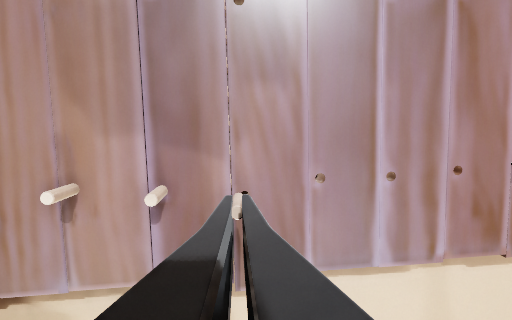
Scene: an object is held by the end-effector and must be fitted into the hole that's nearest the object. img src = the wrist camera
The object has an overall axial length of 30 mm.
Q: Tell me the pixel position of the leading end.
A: (238, 198)
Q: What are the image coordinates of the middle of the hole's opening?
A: (244, 196)
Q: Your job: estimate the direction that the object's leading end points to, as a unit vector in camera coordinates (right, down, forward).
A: [-0.05, -0.04, 1.00]
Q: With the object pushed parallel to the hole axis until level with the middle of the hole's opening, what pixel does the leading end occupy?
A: (238, 195)
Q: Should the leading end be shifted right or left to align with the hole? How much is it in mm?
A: right, 3.4 mm
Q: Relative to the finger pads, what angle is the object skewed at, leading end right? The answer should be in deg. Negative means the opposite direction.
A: 0
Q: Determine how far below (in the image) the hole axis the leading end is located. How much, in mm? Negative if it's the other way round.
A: -0.5
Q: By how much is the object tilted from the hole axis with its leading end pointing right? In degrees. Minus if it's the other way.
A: 3
